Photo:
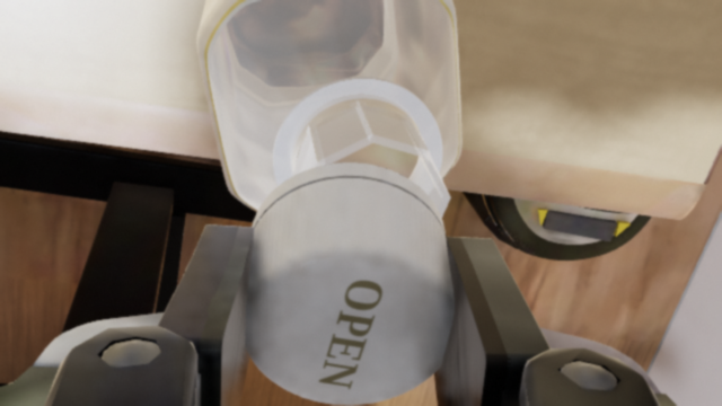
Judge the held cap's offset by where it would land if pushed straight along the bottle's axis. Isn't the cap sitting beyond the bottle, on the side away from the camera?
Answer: Yes

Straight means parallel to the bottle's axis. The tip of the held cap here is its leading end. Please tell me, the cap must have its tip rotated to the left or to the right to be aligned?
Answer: To the left.

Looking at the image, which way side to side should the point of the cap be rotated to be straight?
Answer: Left

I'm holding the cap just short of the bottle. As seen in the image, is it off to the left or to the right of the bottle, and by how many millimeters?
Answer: To the left, 6.1 mm

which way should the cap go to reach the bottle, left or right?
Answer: right

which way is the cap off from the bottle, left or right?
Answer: left

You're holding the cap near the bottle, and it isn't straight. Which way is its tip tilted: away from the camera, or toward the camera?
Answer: toward
